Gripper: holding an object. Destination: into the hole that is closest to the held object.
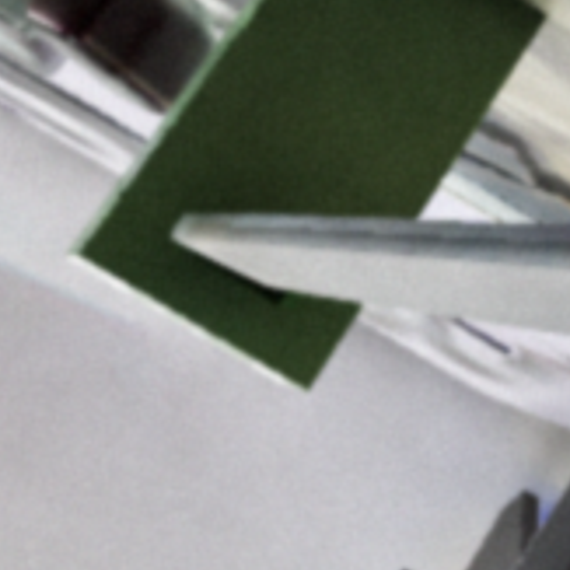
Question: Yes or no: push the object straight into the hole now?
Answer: No. Tilt the object's back end 6 deg left, pivoting on its leading end. Roll it 5 deg clockwise, as seen from its back end. Move the object 4.1 mm right and 2.0 mm down in the image. Then slide it straight in.
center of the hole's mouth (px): x=249, y=263
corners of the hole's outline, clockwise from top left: x=205, y=213, x=314, y=280, x=293, y=313, x=182, y=246
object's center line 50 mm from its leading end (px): x=320, y=260
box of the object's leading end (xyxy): [168, 211, 287, 289]
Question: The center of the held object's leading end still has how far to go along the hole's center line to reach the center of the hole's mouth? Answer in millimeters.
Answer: Unclear when looking along the axis: probably 0 to 13 mm. A look from the side would help.
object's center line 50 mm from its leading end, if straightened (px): x=283, y=250
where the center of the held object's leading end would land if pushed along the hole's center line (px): x=222, y=250
